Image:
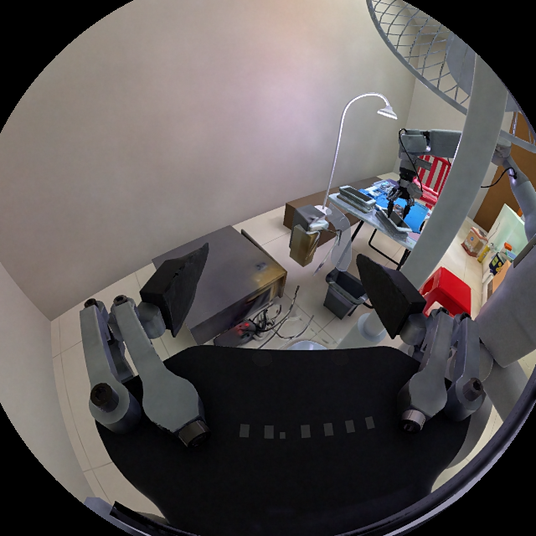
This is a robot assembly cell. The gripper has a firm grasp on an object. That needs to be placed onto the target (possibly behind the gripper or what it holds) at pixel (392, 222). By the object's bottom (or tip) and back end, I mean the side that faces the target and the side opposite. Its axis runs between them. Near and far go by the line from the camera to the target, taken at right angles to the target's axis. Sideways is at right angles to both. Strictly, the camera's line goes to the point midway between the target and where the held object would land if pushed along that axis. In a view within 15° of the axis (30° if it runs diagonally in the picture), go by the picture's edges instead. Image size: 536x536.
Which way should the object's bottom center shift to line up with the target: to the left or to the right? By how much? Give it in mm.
Unclear from this view: probably between 19.0 mm left and 3.0 mm left. A closer look or another angle would help.
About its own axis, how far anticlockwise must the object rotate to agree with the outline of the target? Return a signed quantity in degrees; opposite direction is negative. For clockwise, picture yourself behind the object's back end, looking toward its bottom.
0
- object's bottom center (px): [395, 219]
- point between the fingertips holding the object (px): [395, 220]
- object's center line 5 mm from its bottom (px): [395, 218]
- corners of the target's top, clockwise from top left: [376, 210], [389, 212], [409, 235], [395, 233]
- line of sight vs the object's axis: 68°
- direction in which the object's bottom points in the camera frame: [-0.07, 0.70, 0.71]
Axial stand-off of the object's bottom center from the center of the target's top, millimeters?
Can't tell exactly at this size: roughly 0 to 64 mm. A closer look would settle it.
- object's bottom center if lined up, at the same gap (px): [393, 219]
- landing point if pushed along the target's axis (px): [393, 222]
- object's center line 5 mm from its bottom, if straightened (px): [395, 218]
